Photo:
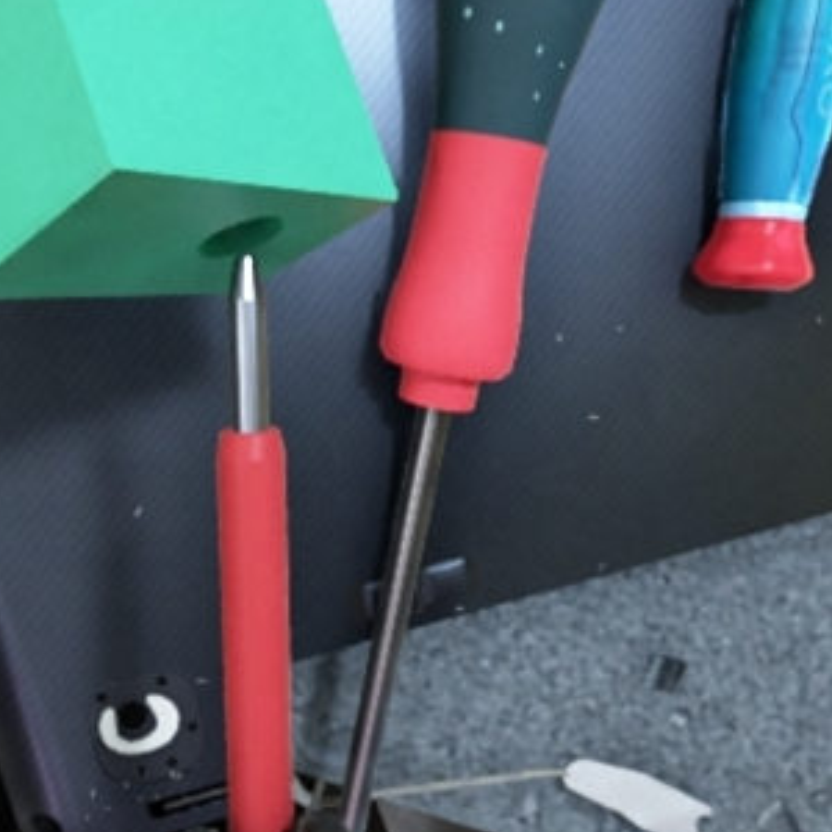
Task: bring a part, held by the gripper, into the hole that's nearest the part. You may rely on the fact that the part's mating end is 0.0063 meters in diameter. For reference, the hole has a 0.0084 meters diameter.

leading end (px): (244, 256)
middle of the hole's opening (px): (241, 237)
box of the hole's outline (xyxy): [197, 216, 285, 258]
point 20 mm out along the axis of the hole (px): (314, 447)
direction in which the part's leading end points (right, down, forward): [-0.02, -0.99, -0.17]
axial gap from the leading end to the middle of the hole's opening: 0.6 mm
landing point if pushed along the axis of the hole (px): (242, 249)

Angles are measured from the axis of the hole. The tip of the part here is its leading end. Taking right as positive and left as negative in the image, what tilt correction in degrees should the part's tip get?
-18°

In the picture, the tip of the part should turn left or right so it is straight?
left

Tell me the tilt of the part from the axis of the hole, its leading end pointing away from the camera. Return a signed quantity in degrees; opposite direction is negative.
-16

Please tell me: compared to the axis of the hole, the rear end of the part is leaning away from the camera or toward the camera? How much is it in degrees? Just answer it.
16 deg away

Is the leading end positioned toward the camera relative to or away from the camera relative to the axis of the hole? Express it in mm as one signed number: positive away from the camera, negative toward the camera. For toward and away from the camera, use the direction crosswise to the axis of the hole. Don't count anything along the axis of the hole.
3.5
